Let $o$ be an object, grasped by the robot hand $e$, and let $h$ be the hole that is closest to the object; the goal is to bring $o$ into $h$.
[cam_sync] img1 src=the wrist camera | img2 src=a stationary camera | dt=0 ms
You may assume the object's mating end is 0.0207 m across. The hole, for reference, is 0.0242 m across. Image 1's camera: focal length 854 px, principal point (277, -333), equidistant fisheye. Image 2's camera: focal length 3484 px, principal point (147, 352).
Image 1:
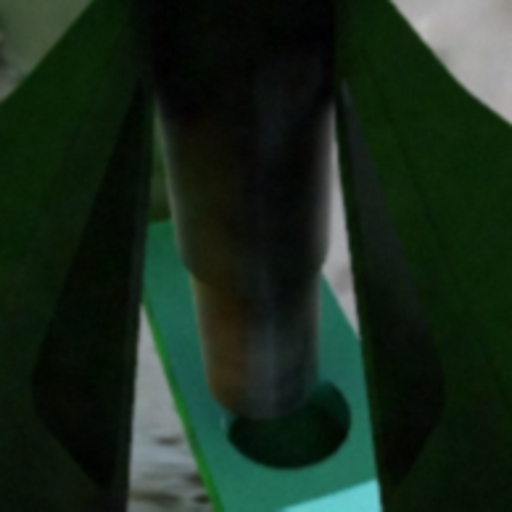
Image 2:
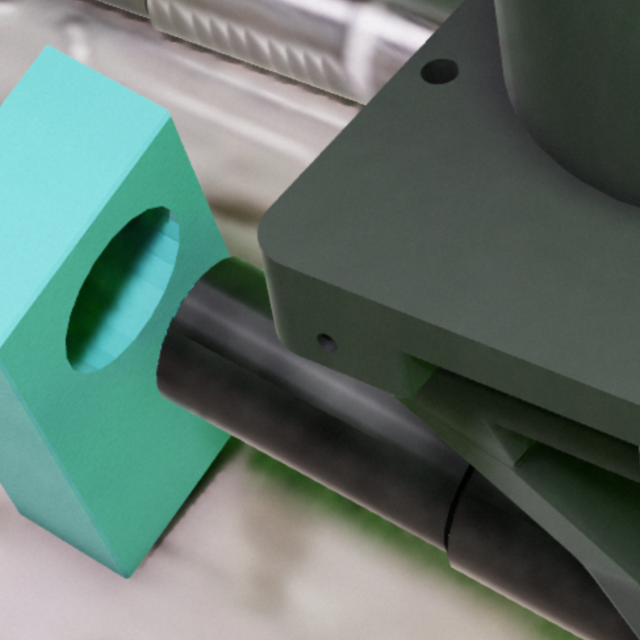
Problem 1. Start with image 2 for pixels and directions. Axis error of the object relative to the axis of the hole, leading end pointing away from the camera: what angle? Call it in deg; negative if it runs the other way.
0
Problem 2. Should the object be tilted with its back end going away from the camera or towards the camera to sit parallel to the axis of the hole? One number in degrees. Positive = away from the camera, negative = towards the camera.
0
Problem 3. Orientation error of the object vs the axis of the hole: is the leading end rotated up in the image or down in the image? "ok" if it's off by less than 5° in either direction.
ok
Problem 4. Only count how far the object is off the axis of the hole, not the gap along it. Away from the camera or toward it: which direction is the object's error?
Away from the camera.
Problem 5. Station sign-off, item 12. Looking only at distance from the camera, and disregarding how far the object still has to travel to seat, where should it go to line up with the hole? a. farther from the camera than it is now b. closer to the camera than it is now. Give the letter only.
b
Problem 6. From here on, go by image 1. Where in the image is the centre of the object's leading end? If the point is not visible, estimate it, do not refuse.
(262, 376)
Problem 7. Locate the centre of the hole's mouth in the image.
(287, 417)
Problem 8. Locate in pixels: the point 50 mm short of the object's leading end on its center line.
(252, 224)
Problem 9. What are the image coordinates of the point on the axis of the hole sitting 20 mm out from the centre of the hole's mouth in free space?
(288, 371)
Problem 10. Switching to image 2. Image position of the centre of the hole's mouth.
(123, 290)
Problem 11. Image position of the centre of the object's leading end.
(198, 326)
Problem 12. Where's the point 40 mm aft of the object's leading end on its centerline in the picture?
(456, 463)
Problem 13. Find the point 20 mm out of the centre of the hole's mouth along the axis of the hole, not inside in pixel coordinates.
(247, 361)
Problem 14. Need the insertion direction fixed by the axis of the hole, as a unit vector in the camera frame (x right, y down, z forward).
[-0.80, -0.46, 0.39]
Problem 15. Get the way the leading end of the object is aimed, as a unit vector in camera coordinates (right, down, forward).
[-0.81, -0.44, 0.39]
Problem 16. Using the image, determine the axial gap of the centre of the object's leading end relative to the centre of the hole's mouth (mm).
8.8 mm
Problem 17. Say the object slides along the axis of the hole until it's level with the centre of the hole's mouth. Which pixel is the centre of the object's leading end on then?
(145, 295)
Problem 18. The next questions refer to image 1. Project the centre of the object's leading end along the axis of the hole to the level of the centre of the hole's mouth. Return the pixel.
(262, 396)
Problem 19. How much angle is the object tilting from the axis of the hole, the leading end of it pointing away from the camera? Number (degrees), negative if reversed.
1
